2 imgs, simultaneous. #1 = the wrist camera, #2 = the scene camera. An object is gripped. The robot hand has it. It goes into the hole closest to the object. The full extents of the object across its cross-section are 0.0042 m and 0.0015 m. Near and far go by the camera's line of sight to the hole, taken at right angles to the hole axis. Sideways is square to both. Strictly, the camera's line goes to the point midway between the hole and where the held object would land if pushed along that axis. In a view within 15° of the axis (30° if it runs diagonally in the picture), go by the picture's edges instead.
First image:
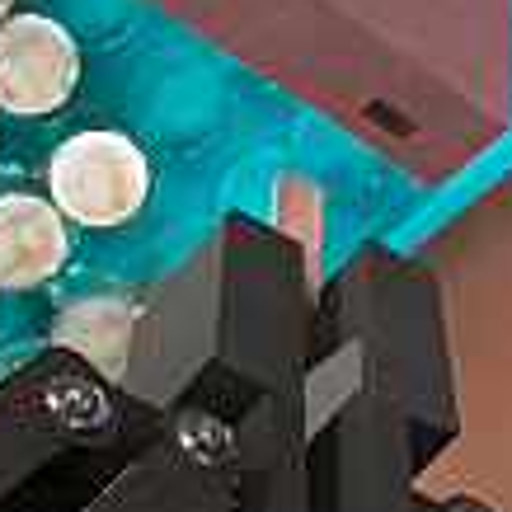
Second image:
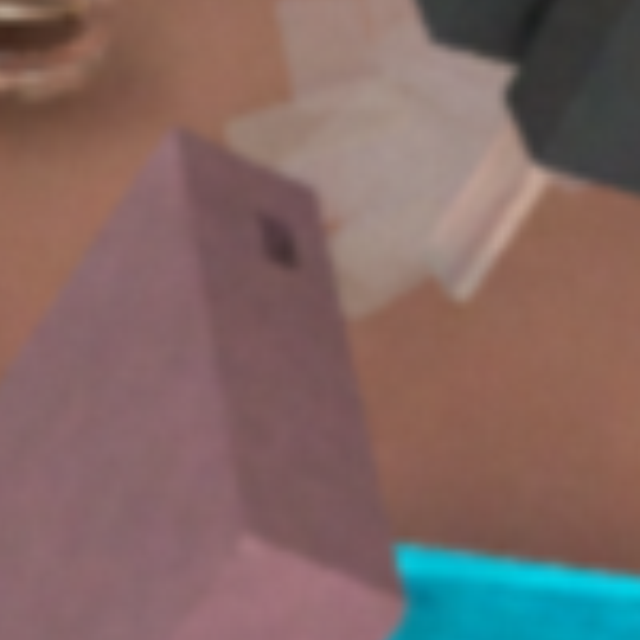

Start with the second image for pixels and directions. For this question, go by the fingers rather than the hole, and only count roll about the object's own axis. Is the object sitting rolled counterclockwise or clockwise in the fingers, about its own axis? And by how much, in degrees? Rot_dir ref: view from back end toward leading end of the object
Can't tell exactly from this view: probably between 0.0 degrees and 28.0 degrees counterclockwise. I'd look again from closer, or from another side.

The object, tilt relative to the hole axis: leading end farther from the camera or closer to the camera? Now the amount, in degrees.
1.0 degrees farther

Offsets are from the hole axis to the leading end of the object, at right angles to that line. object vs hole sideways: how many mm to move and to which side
8.9 mm, left

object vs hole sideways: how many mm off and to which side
8.9 mm, right

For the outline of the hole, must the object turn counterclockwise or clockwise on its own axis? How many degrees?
Unclear from this view: somewhere between 25.0 degrees clockwise and 3.0 degrees counterclockwise. A closer look or another angle would help.
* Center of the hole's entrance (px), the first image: (390, 119)
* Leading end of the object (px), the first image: (298, 183)
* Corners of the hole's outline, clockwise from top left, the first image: (360, 112), (377, 97), (421, 126), (403, 141)
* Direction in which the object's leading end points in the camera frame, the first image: [0.04, -0.72, 0.70]
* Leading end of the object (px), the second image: (443, 278)
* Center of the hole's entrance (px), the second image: (278, 241)
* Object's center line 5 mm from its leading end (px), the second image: (489, 210)
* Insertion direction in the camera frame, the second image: [-0.49, 0.69, 0.53]
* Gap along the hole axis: 3.8 mm
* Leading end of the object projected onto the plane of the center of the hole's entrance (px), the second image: (406, 328)
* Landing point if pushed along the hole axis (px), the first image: (302, 153)
